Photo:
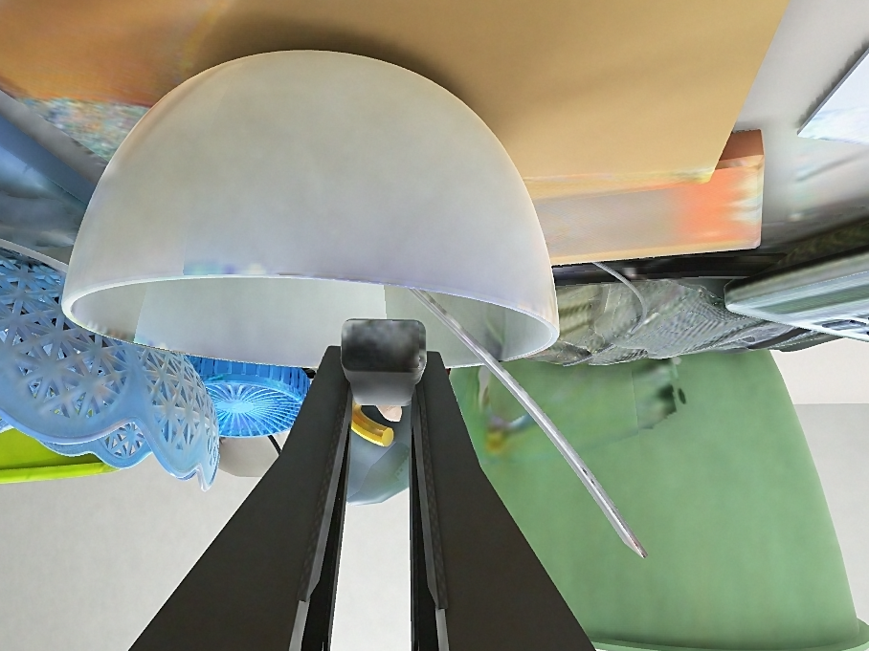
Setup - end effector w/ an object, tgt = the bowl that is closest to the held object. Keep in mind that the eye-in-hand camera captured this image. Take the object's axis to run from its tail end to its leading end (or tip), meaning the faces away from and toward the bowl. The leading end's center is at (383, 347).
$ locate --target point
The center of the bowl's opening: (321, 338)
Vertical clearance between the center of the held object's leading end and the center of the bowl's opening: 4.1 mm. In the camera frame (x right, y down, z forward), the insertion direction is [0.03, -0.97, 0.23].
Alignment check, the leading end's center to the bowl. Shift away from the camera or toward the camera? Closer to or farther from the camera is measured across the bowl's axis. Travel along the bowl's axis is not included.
Away

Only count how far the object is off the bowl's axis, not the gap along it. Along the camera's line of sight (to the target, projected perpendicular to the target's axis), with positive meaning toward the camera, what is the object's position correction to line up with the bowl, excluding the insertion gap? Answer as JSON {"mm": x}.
{"mm": -15.0}

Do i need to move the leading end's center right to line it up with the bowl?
No

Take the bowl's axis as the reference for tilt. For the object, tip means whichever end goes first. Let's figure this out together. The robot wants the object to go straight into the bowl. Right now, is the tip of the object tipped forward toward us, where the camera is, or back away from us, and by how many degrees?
Back away from us, 2 degrees.

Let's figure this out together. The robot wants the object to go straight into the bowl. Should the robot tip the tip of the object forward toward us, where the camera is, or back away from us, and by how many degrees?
Forward toward us, 2 degrees.

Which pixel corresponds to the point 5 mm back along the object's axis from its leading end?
(382, 372)

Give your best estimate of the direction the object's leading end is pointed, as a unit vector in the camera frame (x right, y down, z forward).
[0.02, -0.96, 0.27]

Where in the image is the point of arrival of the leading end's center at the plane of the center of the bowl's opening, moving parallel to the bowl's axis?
(383, 327)

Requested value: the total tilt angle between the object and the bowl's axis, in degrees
2°
